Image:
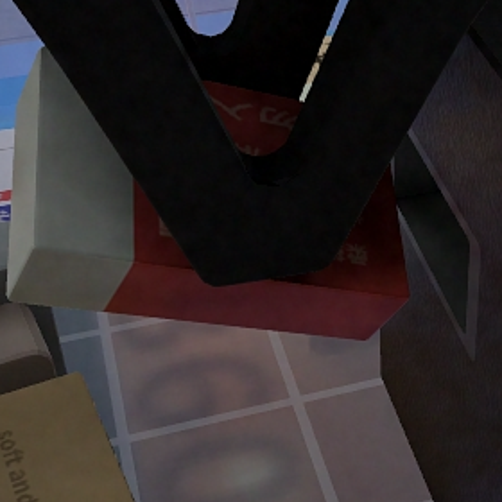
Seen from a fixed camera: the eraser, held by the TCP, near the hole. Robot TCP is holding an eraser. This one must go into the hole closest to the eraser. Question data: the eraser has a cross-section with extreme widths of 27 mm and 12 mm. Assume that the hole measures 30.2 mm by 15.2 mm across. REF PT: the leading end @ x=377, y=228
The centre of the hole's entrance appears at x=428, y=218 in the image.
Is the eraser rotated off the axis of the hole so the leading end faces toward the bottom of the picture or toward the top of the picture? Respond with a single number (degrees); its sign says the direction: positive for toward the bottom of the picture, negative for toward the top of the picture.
+18
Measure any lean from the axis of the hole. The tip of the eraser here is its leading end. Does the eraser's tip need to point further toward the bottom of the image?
No
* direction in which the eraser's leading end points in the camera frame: [0.86, 0.15, 0.48]
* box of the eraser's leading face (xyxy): [345, 116, 413, 343]
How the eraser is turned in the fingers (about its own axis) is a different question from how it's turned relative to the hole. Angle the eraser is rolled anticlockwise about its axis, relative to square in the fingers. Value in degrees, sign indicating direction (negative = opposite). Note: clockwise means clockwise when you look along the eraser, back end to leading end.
-25
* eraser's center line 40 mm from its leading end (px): x=59, y=176
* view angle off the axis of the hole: 75 degrees
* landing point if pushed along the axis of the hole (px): x=428, y=218
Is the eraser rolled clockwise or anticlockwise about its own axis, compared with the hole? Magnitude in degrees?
clockwise, 23 degrees
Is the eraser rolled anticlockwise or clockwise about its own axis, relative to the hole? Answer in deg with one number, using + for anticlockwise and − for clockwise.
-23
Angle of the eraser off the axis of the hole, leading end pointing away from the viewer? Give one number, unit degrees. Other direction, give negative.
+15
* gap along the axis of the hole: 7.0 mm
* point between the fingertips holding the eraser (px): x=243, y=211
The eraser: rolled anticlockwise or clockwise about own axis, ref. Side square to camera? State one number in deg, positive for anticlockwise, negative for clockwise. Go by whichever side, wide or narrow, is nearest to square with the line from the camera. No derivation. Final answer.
+35
